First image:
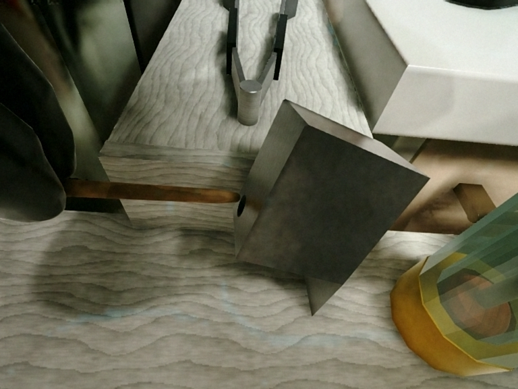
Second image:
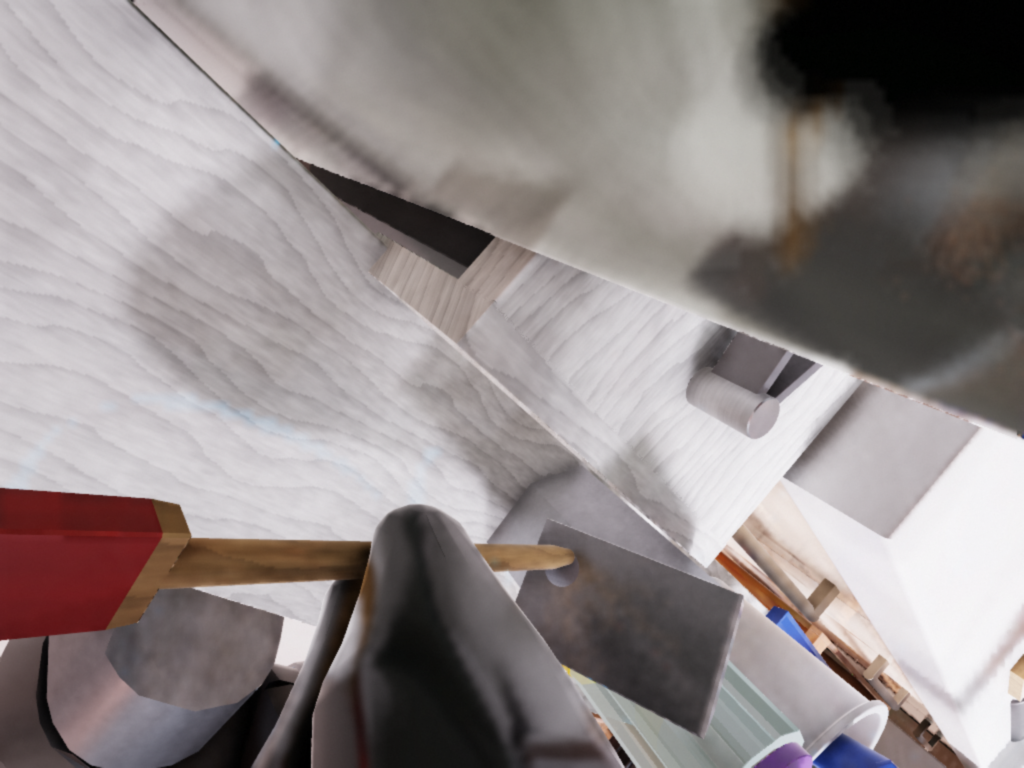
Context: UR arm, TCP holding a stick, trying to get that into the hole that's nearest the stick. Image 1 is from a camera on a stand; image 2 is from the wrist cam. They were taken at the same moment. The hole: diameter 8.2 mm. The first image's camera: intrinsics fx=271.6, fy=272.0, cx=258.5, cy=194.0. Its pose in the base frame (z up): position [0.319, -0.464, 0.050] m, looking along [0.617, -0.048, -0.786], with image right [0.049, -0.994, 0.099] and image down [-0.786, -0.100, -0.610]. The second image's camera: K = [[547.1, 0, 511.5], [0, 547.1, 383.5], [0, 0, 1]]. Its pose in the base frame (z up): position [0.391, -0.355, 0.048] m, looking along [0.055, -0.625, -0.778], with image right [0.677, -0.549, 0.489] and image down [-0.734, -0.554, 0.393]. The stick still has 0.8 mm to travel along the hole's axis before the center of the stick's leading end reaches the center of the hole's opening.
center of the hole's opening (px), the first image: (241, 205)
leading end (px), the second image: (570, 556)
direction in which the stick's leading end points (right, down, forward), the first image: [0.92, 0.06, 0.39]

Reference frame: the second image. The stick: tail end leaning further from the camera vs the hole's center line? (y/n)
yes

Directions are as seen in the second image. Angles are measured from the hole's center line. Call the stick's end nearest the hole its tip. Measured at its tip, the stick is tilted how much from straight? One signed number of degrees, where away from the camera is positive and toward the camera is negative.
-9°
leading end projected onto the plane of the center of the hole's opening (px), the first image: (242, 198)

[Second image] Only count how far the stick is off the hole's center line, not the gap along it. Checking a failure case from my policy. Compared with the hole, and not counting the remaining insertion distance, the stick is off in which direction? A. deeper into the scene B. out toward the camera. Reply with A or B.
B

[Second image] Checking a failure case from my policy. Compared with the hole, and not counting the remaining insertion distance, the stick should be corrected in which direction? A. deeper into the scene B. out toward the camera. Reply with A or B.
A
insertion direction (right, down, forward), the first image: [0.91, 0.29, 0.30]
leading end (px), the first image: (240, 197)
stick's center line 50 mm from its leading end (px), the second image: (420, 558)
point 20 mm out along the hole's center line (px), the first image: (185, 188)
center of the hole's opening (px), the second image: (561, 567)
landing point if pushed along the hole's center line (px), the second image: (571, 557)

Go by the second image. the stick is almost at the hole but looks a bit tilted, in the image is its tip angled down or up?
its tip is angled up.

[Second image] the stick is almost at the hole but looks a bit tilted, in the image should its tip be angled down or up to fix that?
its tip should be angled down.
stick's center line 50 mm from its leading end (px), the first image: (74, 188)

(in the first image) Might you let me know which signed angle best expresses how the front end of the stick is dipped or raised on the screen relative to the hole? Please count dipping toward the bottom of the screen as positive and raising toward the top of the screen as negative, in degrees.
-13°
